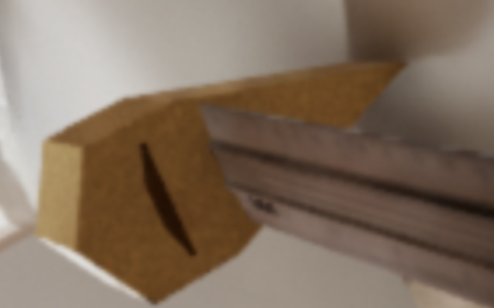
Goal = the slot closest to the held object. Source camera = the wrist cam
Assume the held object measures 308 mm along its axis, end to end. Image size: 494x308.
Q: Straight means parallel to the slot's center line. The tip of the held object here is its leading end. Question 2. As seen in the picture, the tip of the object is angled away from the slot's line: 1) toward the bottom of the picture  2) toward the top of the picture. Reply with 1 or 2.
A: 2

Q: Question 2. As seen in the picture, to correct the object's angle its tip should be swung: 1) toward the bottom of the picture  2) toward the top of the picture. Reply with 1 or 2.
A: 1

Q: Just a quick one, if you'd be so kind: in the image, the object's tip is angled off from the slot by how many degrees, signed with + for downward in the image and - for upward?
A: -2°

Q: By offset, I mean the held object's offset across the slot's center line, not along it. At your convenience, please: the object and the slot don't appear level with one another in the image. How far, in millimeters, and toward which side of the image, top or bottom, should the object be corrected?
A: Toward the bottom, 12.5 mm

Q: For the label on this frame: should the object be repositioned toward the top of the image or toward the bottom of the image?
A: Bottom

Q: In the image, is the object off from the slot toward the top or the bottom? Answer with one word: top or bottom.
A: top

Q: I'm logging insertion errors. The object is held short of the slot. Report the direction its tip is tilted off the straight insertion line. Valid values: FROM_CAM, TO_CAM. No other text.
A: FROM_CAM

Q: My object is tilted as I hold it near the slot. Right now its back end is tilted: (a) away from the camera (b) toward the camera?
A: b
